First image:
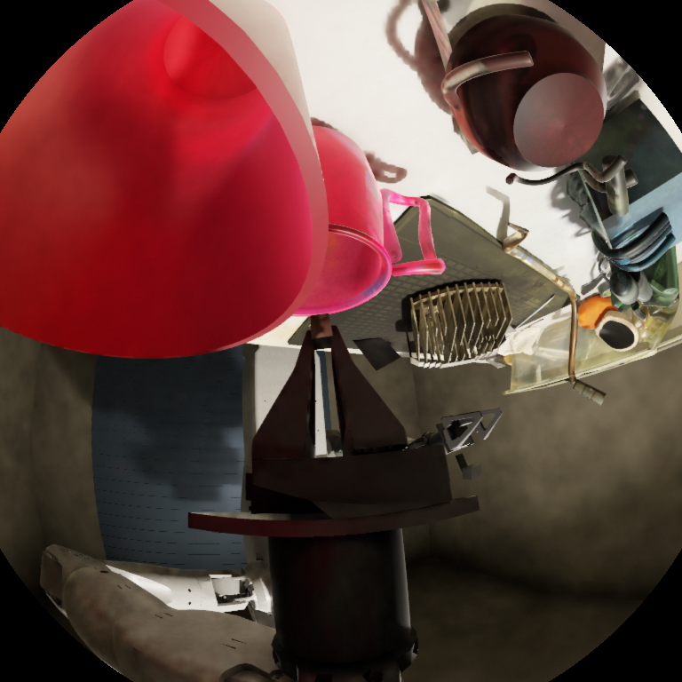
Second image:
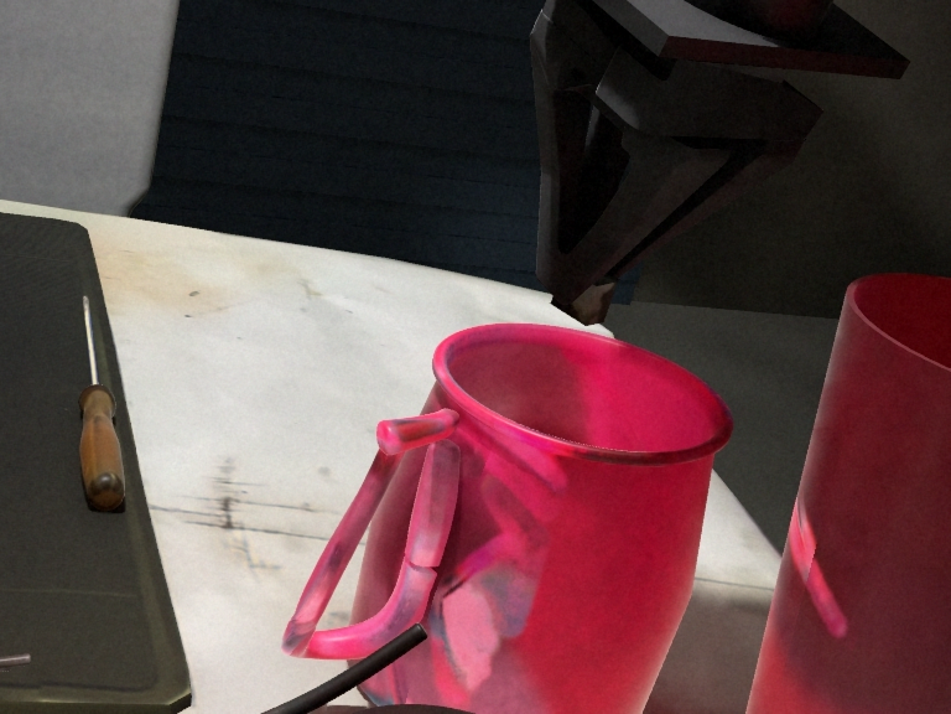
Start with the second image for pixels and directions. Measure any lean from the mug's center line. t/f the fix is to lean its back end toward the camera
false

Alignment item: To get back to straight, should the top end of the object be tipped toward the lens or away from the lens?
The top end should be tipped 3.0° away from the lens.

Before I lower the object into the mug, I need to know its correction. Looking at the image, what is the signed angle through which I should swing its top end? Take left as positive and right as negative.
3.3°

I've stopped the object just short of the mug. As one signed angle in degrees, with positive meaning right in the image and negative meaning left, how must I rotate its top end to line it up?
-3.3°

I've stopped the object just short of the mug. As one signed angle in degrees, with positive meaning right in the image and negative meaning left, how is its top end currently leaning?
3.3°

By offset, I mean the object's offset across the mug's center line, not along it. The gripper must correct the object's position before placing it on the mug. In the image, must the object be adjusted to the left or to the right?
To the right

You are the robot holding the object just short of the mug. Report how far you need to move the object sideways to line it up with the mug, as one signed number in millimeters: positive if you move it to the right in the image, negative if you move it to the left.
+7 mm

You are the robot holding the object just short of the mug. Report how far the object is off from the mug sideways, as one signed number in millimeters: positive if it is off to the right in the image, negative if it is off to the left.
-7 mm
